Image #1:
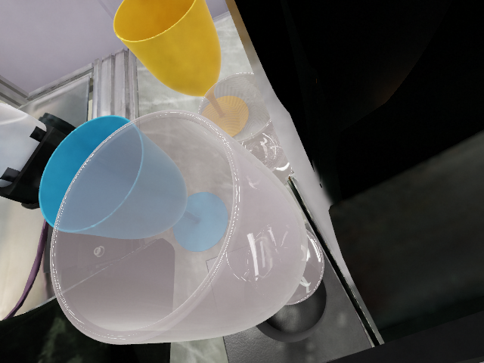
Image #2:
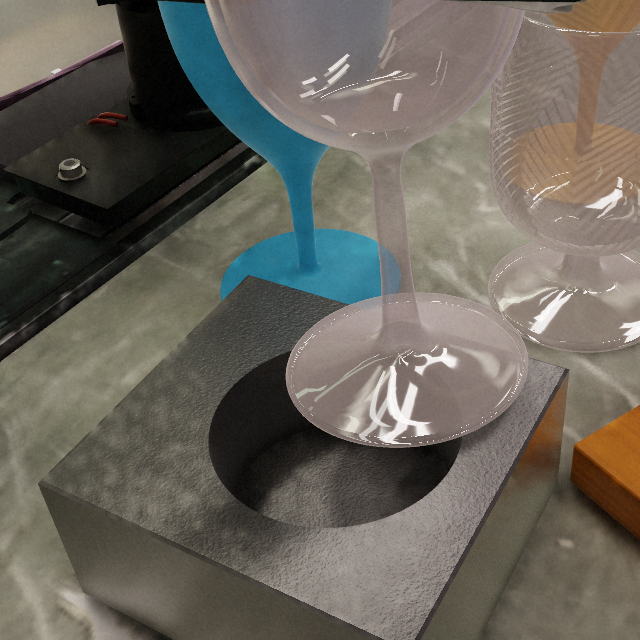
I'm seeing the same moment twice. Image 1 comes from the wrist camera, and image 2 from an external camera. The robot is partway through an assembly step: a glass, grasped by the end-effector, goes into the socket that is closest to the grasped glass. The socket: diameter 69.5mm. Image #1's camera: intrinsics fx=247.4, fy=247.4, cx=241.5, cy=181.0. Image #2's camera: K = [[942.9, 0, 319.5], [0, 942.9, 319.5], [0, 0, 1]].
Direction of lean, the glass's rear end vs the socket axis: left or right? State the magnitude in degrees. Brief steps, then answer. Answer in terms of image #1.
Leading end at x=282, y=260
50 mm back along its center line: x=266, y=254
If it were straight, that would be at x=272, y=256
The difference has a component of 6.1 px left
At about 1.44 px/mm, that's 6.1 / 1.44 = 4.2 mm
Its rear end leans asin(4.2 / 50) = 5° that way, so its leading end points right
So: left, 5°

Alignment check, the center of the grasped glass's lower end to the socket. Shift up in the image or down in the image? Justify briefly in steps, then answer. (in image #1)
Leading end at x=282, y=260, socket at x=283, y=294
Gap along the axis ≈ 4.9 mm
Pushed straight in, it lands at x=283, y=261
Its miss has a component of 33.0 px up in the image
Scale that way ≈ 1.25 px/mm
Offset = 33.0 / 1.25 = 26.4 mm
So: down

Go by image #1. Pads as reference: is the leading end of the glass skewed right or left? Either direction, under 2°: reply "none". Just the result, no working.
none

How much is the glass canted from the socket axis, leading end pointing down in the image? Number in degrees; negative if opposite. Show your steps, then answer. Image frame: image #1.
Leading end at x=282, y=260
50 mm back along its center line: x=266, y=254
If it were straight, that would be at x=272, y=256
The difference has a component of 1.6 px up in the image
At about 1.52 px/mm, that's 1.6 / 1.52 = 1.1 mm
Its rear end leans asin(1.1 / 50) = 1° that way, so its leading end points down in the image
So: 1
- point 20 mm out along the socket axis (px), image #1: x=280, y=295
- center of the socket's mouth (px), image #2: x=334, y=425
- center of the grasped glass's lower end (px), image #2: x=405, y=367
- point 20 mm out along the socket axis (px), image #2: x=328, y=371
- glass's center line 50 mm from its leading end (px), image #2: x=390, y=211
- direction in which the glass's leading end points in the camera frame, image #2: [0.13, 0.81, 0.57]
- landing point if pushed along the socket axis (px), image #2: x=406, y=379
